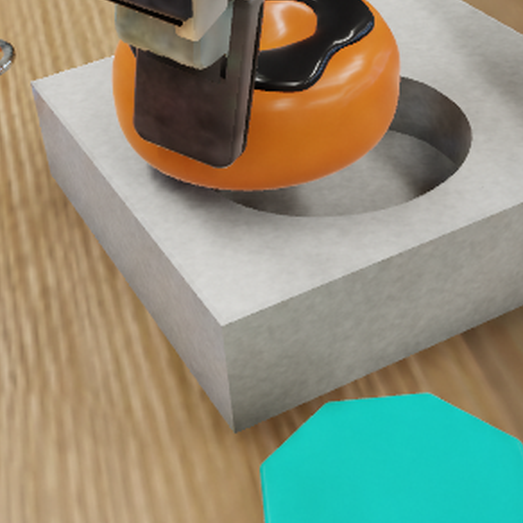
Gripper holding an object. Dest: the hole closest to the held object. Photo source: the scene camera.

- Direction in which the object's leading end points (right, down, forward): [0.07, 0.80, 0.60]
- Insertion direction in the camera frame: [0.10, 0.80, 0.59]
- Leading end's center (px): [257, 125]
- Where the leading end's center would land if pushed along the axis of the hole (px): [258, 142]

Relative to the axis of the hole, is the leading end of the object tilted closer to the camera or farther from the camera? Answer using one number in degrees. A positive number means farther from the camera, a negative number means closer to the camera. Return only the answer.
+1

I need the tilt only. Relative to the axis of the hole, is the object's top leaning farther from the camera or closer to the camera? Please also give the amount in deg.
Closer, 1°
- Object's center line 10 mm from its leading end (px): [255, 86]

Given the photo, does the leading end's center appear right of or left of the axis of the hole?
Left

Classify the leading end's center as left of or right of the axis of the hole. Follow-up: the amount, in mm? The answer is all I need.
Left, 15.6 mm
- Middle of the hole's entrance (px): [328, 136]

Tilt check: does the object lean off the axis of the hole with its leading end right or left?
Left

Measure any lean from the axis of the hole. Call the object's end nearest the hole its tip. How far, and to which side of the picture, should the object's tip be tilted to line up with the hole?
2° to the right
